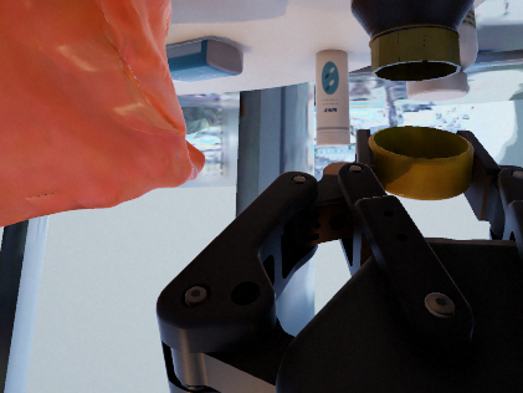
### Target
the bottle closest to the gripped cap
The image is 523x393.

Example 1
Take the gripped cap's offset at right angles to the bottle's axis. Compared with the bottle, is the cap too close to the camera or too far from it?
Too far
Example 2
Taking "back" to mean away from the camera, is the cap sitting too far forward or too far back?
too far back
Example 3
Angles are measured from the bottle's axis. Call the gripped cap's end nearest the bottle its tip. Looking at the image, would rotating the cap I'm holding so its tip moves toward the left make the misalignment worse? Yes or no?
No
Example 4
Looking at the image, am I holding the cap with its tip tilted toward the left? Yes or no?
No
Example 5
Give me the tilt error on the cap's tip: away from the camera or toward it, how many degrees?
Toward the camera, 23°
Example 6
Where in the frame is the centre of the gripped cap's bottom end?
(419, 139)
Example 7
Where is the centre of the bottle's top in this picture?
(415, 72)
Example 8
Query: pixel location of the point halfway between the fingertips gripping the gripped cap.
(410, 147)
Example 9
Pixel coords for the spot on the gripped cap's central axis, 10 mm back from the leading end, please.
(418, 162)
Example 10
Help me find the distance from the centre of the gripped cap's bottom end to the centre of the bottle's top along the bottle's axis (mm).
27.3
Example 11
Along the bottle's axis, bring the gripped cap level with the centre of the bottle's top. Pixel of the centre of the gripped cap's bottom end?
(415, 74)
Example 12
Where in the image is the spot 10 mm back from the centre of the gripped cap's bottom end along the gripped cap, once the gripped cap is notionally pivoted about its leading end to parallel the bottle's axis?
(421, 164)
